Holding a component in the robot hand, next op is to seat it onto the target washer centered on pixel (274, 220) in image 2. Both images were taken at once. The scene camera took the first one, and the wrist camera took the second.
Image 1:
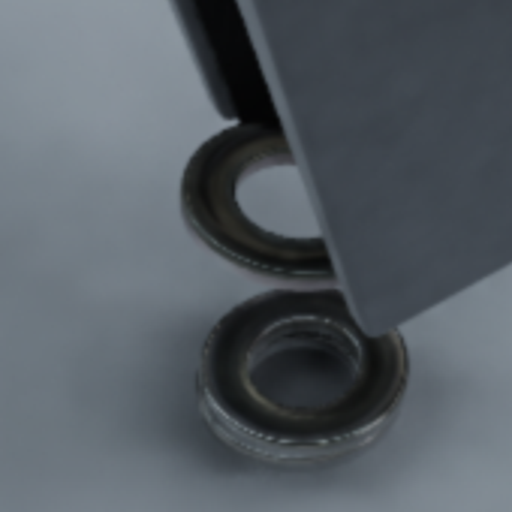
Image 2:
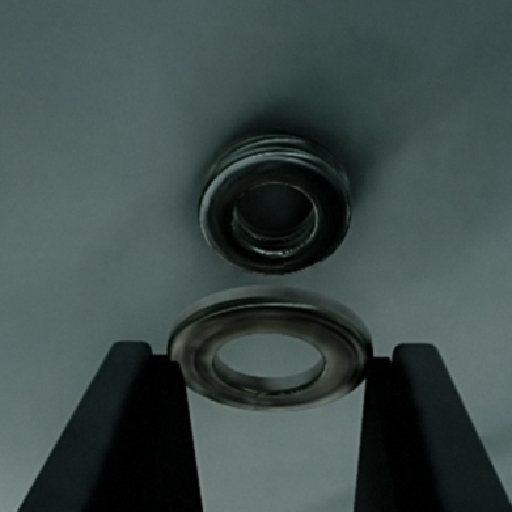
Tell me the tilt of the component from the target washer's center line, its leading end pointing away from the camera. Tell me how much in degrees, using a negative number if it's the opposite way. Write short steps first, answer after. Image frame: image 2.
Leading end at (269, 349)
10 mm back along its center line: (266, 445)
If it were straight, that would be at (268, 438)
The difference has a component of 8.0 px further from the camera
At about 6.24 px/mm, that's 8.0 / 6.24 = 1.3 mm
Its rear end leans asin(1.3 / 10) = 7° that way, so its leading end points nearer to the camera
Final answer: -7
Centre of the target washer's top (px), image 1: (304, 361)
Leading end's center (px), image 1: (294, 209)
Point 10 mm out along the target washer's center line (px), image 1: (302, 293)
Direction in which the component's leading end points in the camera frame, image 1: [-0.22, 0.65, 0.72]
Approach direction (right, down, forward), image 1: [-0.11, 0.63, 0.77]
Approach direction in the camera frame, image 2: [0.05, -0.71, 0.71]
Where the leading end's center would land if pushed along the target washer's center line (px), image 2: (269, 216)
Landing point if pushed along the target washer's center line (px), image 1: (300, 368)
